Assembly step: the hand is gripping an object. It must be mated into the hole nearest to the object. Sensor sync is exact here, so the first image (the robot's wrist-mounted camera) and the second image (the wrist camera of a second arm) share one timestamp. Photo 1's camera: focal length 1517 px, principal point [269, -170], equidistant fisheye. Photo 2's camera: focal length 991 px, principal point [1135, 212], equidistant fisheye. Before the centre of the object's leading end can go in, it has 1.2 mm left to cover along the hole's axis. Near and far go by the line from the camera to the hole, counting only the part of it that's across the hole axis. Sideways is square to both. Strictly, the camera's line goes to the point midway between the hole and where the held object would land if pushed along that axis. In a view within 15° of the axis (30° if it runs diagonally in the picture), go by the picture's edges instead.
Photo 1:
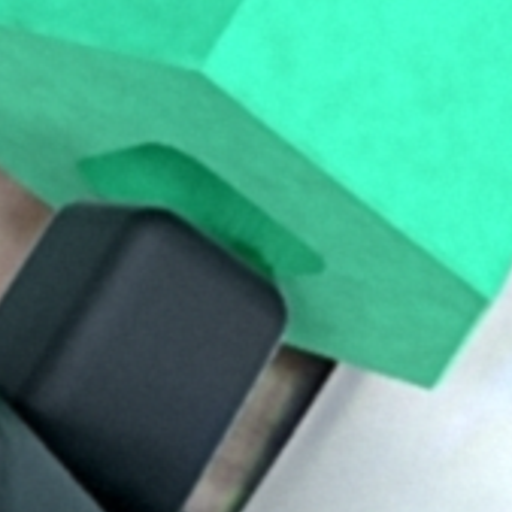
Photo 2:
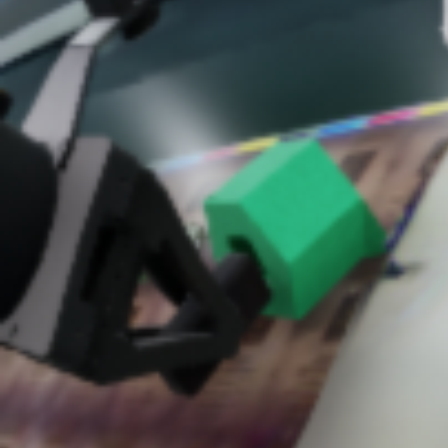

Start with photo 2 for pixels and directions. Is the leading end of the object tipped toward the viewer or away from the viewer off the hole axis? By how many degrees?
0°
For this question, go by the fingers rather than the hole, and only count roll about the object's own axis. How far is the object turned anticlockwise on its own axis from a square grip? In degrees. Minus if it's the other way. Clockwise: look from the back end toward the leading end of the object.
+1
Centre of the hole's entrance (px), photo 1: [195, 216]
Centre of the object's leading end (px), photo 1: [184, 241]
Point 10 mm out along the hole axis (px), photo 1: [139, 307]
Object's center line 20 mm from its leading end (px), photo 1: [72, 425]
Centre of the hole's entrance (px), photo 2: [248, 261]
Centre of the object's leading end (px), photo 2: [253, 272]
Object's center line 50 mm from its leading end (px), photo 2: [178, 362]
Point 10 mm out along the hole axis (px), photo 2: [232, 276]
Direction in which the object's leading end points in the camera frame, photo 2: [0.06, -0.61, 0.79]
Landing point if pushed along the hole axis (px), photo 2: [255, 270]
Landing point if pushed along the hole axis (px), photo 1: [191, 230]
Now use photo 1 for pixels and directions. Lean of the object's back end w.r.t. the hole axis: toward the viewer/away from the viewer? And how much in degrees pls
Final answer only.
Away, 5°
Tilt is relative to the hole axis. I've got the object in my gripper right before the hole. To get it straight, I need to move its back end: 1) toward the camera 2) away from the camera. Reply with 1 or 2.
1
